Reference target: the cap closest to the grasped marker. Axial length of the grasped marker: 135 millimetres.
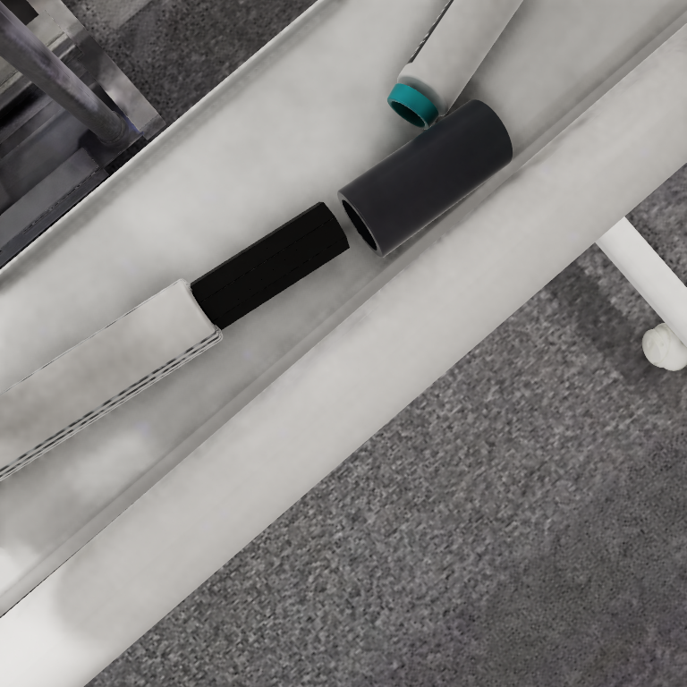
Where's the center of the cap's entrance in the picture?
(360, 224)
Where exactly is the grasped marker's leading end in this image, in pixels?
(334, 224)
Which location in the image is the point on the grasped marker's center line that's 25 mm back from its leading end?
(249, 278)
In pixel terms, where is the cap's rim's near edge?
(364, 222)
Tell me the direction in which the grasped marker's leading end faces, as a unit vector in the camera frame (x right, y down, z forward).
[0.83, -0.55, 0.07]
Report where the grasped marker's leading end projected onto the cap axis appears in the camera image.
(342, 237)
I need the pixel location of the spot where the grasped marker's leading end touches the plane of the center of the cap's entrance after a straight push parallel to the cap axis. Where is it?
(352, 211)
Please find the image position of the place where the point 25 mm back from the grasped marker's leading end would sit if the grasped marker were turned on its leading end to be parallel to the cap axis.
(252, 283)
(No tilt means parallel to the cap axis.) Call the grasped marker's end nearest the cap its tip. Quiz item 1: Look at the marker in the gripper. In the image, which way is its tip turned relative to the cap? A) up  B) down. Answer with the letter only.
B
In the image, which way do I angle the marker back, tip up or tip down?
Tip up
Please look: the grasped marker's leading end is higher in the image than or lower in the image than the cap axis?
Higher
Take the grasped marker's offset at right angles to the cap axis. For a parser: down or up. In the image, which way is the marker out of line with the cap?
up
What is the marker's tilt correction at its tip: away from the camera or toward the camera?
The tip needs 3° toward the camera.
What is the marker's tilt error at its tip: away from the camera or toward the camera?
The tip is off by 3° away from the camera.
